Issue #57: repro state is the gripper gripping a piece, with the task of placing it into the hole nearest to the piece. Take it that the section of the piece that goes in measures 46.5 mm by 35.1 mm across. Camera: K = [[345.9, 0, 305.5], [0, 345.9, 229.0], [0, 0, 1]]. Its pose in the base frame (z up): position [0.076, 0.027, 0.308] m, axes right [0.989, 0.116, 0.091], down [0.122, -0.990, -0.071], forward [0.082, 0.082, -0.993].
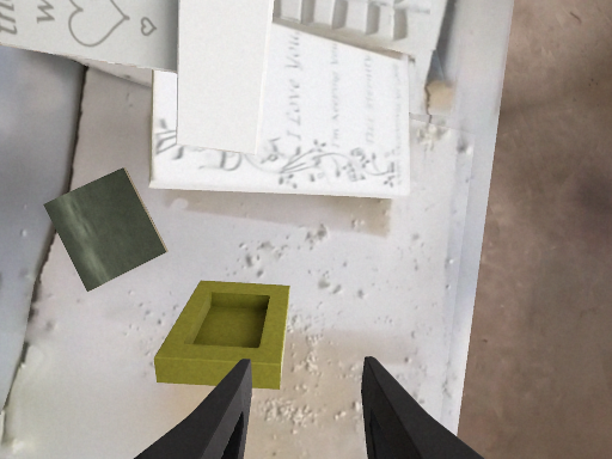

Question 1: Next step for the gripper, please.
Tilt the piece's rear end 5.2 deg to the left, pivoting on its leading end. Roll it 6.0 deg clockwise, as seen from its rear end. Shift the piece 2.7 mm toward the viewer. Then guide it straight in.
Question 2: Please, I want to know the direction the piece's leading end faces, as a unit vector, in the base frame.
[0.00, -0.91, -0.42]
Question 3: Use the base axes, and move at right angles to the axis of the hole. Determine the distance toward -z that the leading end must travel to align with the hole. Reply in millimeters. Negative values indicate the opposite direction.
-2.1
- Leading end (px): (223, 144)
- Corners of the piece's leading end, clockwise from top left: (175, 145), (197, 134), (259, 143), (256, 155)
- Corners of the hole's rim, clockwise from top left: (209, 291), (270, 295), (259, 348), (182, 343)
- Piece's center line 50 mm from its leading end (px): (230, 33)
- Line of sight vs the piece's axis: 82.1 deg
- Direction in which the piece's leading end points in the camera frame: [-0.15, 0.93, 0.34]
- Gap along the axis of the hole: 102.6 mm
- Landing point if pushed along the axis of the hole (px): (228, 314)
